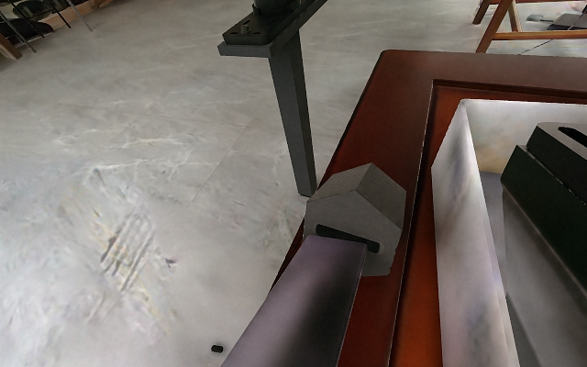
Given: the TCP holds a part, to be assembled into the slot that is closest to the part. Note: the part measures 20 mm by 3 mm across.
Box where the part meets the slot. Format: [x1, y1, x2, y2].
[220, 157, 430, 367]
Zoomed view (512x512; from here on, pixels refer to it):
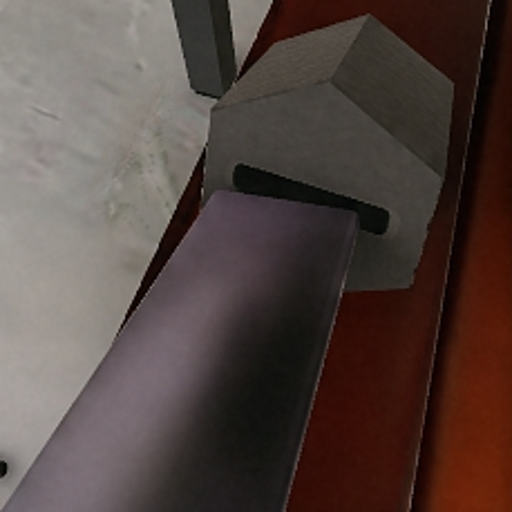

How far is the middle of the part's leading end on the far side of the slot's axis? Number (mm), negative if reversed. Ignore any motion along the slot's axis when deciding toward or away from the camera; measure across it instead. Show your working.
Leading end at (283, 208), slot at (307, 198)
Gap along the axis ≈ 1.4 mm
Pushed straight in, it lands at (286, 203)
Its miss has a component of 14.6 px away from the camera
Scale that way ≈ 6.0 px/mm
Offset = 14.6 / 6.0 = 2.4 mm
Answer: 2.4

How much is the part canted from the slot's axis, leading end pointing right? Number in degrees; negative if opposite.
-1

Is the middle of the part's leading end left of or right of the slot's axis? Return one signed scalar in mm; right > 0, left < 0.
-2.1

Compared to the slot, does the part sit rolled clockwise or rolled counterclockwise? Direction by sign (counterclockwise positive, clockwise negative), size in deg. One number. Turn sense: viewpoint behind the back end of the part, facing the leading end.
11

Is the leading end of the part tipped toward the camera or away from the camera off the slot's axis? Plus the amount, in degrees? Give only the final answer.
Toward, 1°
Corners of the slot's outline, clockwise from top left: (234, 161), (392, 211), (385, 237), (231, 186)
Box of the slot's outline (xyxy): [231, 161, 392, 237]
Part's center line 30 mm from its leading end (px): (196, 393)
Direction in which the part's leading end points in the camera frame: [0.42, -0.36, 0.84]
